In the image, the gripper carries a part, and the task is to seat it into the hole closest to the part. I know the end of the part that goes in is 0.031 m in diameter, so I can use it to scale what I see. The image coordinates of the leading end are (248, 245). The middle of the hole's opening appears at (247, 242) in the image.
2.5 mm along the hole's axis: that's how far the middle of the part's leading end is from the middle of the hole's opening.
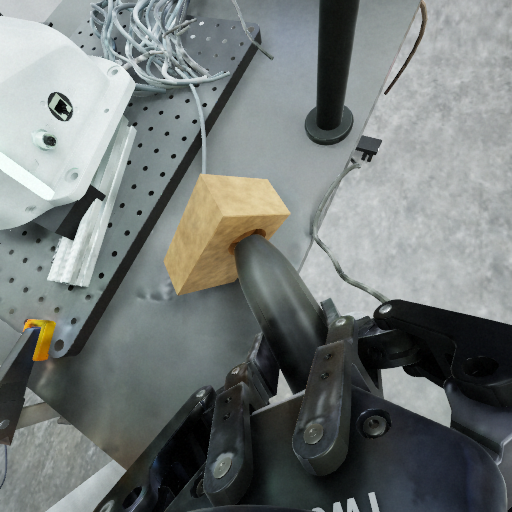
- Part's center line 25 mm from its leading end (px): (263, 271)
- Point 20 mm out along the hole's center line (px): (259, 264)
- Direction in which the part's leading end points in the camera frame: [-0.43, -0.76, 0.49]
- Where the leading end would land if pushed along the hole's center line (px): (247, 242)
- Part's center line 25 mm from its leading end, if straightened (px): (264, 273)
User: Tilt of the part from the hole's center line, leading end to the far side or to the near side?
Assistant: Far side
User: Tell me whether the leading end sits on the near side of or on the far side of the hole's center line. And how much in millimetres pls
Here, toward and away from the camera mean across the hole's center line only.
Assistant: Near side, 0.6 mm
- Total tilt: 8°
